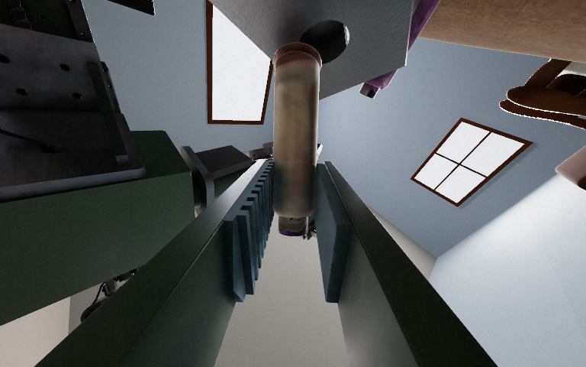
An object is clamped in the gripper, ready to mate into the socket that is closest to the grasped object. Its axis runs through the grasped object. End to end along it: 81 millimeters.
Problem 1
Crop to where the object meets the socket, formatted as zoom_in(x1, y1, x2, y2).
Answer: zoom_in(180, 0, 490, 310)
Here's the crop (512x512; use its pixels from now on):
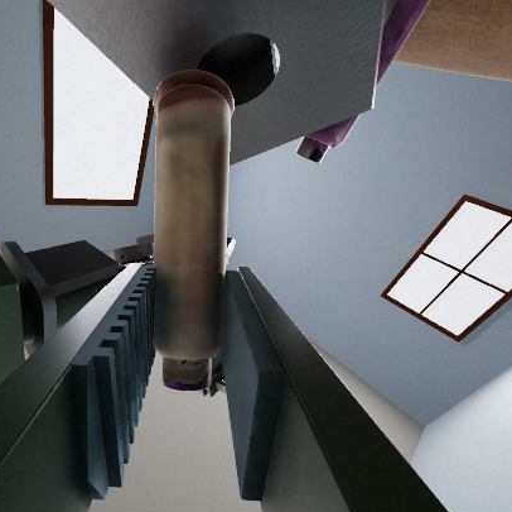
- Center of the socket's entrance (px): [235, 76]
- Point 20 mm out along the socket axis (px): [244, 141]
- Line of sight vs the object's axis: 53°
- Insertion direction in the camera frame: [-0.13, -0.99, 0.03]
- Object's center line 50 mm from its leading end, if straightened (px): [216, 273]
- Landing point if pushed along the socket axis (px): [190, 76]
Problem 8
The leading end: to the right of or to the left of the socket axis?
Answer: Left
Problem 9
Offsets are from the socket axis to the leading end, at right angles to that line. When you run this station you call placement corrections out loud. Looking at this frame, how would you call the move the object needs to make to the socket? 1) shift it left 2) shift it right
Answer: 2
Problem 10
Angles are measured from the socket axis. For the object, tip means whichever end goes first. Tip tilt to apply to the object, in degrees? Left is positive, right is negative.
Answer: +9°
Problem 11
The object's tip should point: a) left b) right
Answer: a
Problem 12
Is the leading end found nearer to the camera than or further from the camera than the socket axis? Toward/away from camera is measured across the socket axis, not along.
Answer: Nearer
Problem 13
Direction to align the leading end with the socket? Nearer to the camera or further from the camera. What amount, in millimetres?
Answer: Further, 4.6 mm
